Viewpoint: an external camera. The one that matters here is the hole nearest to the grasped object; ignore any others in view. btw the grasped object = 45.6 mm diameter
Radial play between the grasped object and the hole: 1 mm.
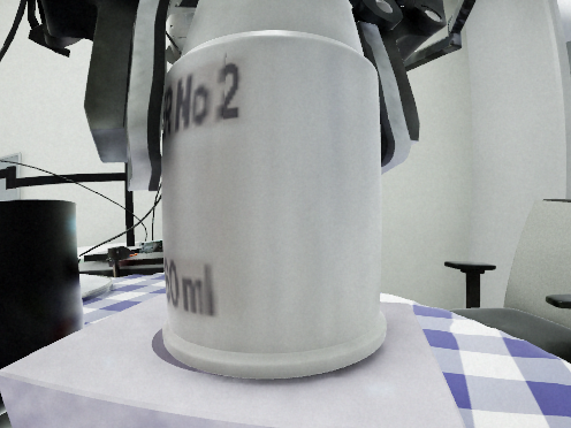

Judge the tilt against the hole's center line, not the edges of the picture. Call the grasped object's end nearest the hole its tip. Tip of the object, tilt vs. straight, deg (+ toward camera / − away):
-3°
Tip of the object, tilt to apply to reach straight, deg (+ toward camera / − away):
3°
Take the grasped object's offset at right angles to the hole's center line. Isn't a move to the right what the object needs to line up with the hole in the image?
No
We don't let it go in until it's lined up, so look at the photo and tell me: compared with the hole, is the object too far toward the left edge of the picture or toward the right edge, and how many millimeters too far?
Toward the right edge, 3 mm
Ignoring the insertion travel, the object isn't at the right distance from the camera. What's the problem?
It's too close to the camera.
